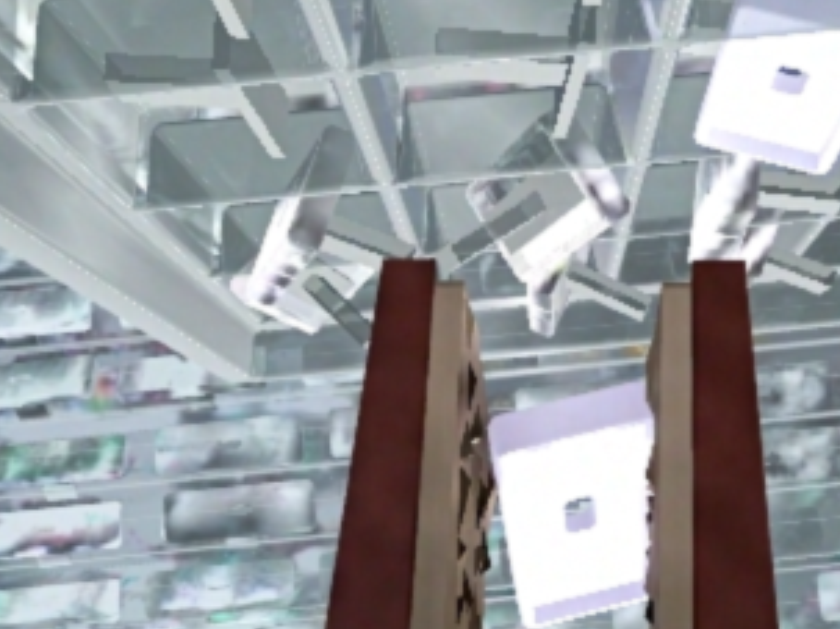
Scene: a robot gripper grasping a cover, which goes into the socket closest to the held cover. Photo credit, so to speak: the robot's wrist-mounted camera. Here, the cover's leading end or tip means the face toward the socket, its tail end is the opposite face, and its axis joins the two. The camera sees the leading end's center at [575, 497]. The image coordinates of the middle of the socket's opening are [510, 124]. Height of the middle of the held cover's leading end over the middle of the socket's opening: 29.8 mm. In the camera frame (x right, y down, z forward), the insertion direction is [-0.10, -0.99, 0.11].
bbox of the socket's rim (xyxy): [353, 49, 656, 184]
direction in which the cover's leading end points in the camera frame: [-0.25, -0.85, 0.47]
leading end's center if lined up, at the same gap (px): [546, 498]
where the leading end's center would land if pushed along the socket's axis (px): [538, 128]
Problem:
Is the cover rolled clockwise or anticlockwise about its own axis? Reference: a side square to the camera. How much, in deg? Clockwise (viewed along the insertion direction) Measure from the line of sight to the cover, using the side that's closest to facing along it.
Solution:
4° clockwise
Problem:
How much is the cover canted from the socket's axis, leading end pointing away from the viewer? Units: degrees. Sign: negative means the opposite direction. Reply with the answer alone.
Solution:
22
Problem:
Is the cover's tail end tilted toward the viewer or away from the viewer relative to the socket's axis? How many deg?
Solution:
22° toward
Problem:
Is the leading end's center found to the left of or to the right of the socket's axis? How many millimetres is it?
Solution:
2.3 mm right
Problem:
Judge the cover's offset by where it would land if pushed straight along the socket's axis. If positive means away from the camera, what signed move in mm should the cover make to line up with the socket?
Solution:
-2.3 mm
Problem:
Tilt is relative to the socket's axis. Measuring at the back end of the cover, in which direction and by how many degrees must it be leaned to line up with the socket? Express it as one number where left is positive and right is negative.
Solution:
+9°
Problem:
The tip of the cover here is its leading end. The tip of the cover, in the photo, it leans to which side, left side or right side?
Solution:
left
